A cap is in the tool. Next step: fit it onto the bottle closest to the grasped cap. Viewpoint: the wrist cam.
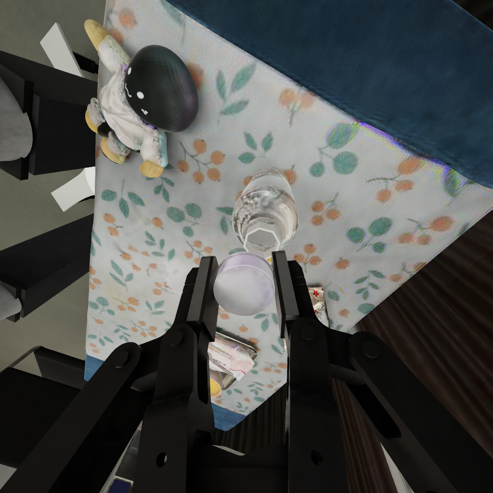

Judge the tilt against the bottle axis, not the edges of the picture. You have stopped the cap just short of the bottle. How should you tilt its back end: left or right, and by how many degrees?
Left, 5°
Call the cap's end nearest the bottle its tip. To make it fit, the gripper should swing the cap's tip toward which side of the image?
Right
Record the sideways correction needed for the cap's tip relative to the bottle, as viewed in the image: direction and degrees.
Right, 5°
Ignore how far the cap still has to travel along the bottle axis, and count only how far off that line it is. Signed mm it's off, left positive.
6 mm
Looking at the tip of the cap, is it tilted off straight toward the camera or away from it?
Away
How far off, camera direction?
3 mm too far from the camera.
